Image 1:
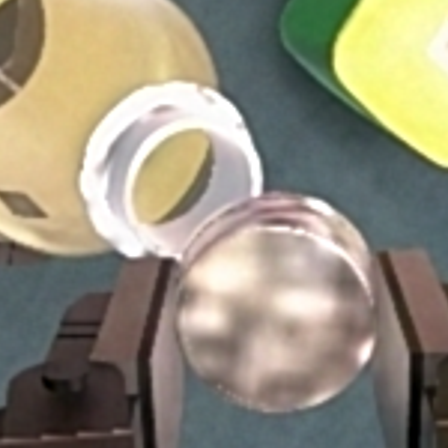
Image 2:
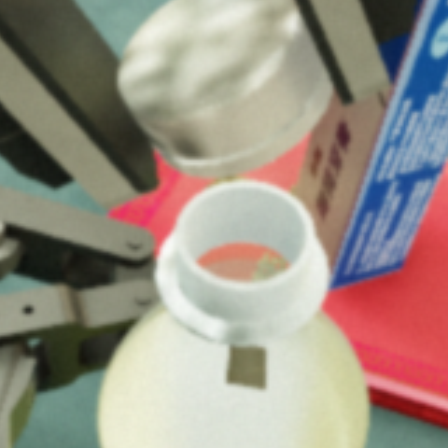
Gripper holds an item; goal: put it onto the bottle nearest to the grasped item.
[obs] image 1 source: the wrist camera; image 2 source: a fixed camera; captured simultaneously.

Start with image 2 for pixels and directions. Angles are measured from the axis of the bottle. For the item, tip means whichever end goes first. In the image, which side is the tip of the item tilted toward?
Right
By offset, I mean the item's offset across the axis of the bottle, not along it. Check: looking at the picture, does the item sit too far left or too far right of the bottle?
Too far left
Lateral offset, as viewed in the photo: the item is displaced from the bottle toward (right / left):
Left
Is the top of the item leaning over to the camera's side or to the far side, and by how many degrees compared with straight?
To the camera's side, 4 degrees.
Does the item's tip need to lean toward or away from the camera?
It needs to lean toward the camera.
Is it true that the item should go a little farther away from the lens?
Yes
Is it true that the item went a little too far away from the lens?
No
